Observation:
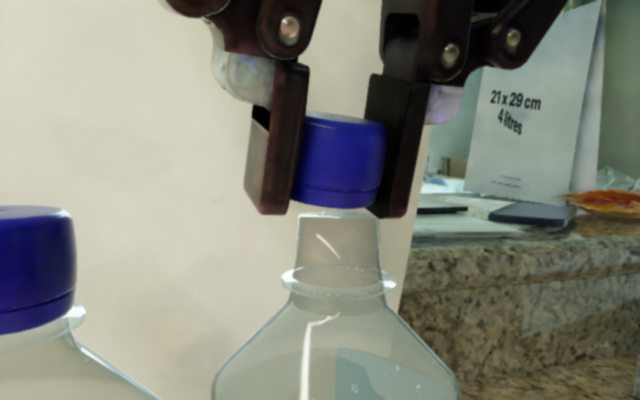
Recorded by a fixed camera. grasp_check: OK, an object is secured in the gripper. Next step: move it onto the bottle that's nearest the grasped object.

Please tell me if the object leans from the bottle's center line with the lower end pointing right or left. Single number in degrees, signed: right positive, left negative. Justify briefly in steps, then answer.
Lower end at (323,194)
20 mm back along its center line: (333,123)
If it were straight, that would be at (324,122)
The difference has a component of 9.2 px right
At about 3.67 px/mm, that's 9.2 / 3.67 = 2.5 mm
Its upper end leans asin(2.5 / 20) = 7° that way, so its lower end points left
So: -7
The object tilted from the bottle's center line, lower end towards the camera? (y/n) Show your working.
If it were straight, the object would be seen about 85° from end-on
It's seen about 77° from end-on
Its upper end leans 85 - 77 = 8° towards the camera, so its lower end points away from the camera
So: no
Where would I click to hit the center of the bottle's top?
(339,215)
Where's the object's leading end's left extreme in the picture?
(272,187)
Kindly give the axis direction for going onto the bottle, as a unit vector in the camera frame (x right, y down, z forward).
[-0.02, 0.99, 0.10]
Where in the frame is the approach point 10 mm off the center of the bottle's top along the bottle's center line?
(339,180)
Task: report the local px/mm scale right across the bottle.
3.5
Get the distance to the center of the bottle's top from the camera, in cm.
14.2 cm
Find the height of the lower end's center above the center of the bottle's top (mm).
6.1 mm
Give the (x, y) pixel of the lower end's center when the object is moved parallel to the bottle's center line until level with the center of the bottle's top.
(323,216)
